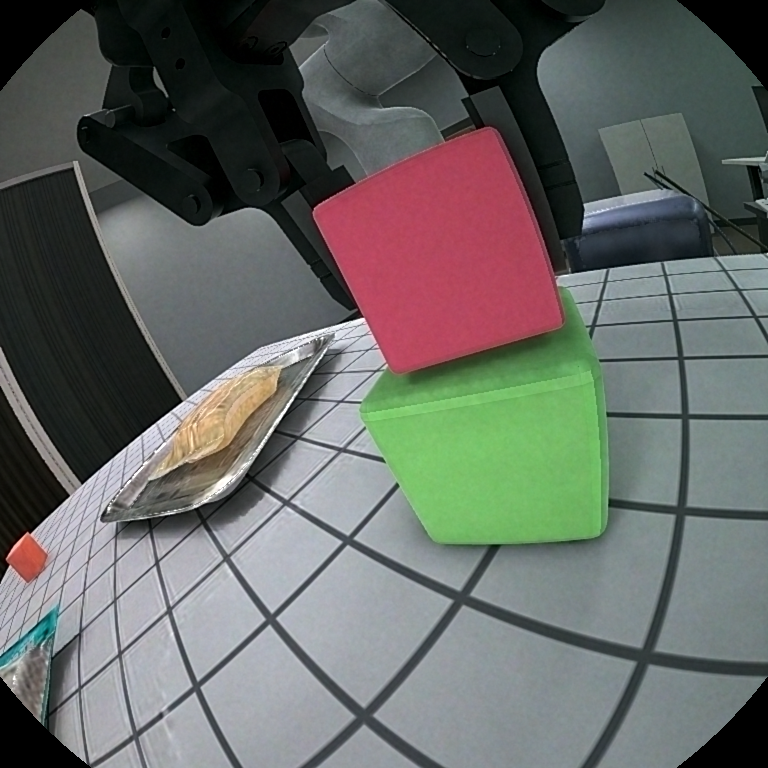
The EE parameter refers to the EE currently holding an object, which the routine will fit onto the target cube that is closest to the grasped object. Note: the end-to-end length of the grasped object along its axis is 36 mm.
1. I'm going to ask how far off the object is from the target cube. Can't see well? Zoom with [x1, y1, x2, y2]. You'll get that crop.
[328, 40, 768, 480]
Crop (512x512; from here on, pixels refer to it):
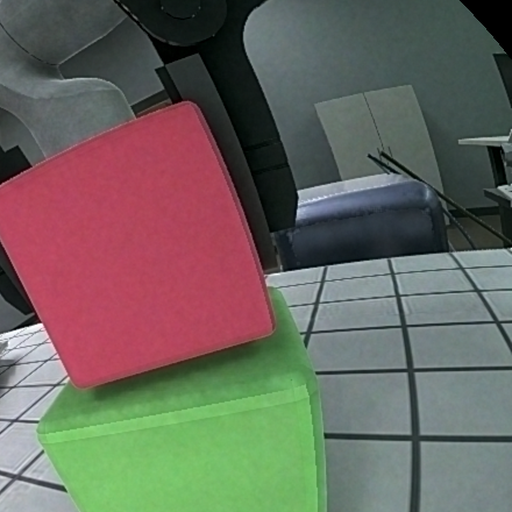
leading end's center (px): (174, 327)
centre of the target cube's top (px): (173, 340)
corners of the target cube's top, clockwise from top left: (103, 328), (274, 281), (310, 370), (29, 425)
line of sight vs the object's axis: 71°
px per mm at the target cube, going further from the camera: 1.7
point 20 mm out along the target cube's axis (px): (137, 247)
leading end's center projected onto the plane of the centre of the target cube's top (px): (178, 340)
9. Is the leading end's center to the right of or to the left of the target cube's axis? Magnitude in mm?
right, 1.0 mm
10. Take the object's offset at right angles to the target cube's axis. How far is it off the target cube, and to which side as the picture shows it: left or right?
1.0 mm to the right
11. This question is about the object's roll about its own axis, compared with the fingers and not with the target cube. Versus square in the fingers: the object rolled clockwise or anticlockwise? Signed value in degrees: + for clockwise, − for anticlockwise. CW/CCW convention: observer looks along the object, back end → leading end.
-7
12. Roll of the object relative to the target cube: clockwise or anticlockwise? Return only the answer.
anticlockwise
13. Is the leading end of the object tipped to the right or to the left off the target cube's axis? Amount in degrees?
0°
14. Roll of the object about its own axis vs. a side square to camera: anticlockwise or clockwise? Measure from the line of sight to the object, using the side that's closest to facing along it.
clockwise
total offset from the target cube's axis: 1.2 mm
